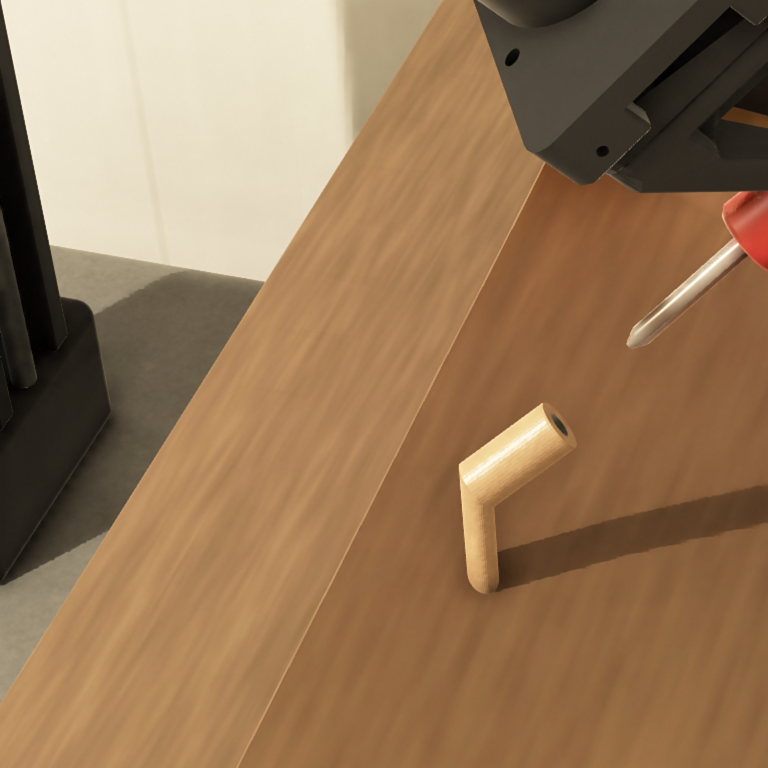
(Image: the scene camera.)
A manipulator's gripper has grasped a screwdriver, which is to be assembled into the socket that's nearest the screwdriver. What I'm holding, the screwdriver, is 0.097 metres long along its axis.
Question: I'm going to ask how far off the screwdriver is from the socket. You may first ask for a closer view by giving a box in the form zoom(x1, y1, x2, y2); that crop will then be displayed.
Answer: zoom(418, 190, 768, 540)
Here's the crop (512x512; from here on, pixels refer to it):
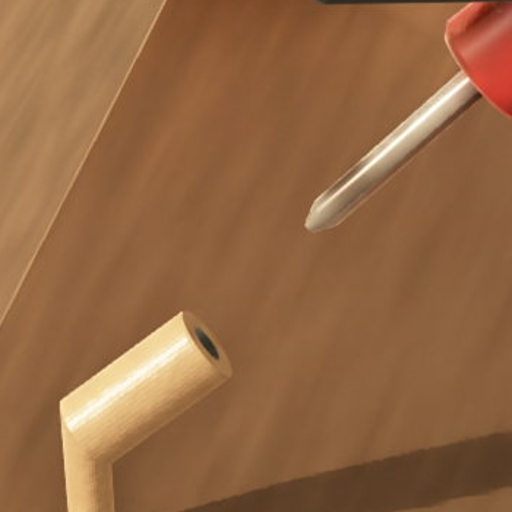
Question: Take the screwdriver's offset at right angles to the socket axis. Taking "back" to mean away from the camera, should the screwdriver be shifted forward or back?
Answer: back
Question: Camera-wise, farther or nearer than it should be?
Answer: Nearer
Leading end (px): [308, 228]
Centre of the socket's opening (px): [207, 343]
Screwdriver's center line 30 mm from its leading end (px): [459, 102]
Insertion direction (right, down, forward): [-0.76, 0.58, 0.29]
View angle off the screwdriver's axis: 76 degrees
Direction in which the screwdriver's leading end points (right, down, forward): [-0.72, 0.62, 0.33]
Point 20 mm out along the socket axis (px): [310, 268]
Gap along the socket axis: 24 mm
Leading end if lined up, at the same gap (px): [331, 253]
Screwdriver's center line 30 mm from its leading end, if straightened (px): [468, 111]
